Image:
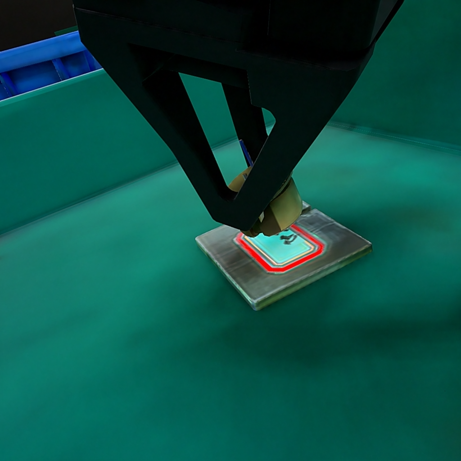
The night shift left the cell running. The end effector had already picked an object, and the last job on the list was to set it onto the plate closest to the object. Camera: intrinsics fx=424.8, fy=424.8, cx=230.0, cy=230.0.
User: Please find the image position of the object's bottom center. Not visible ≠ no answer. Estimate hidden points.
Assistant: [272, 219]

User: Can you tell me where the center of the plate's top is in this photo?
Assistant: [276, 238]

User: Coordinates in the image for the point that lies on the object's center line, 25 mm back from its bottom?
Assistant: [247, 166]

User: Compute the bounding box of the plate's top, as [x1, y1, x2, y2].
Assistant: [193, 192, 378, 305]

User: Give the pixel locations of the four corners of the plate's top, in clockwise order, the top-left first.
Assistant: [193, 236], [291, 192], [378, 240], [253, 305]

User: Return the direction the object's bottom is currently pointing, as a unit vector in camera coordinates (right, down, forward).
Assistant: [0.42, 0.77, 0.48]

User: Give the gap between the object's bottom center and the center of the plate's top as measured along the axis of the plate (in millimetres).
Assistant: 8 mm

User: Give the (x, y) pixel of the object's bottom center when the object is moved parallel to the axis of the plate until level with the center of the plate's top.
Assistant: [276, 237]

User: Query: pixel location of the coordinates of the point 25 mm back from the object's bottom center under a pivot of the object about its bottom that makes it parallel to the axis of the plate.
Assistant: [258, 161]

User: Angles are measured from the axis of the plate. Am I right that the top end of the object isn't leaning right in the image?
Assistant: Yes

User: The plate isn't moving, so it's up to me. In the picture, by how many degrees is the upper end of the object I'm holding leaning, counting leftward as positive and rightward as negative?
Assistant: 10°

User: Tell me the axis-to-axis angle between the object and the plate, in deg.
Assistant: 11°
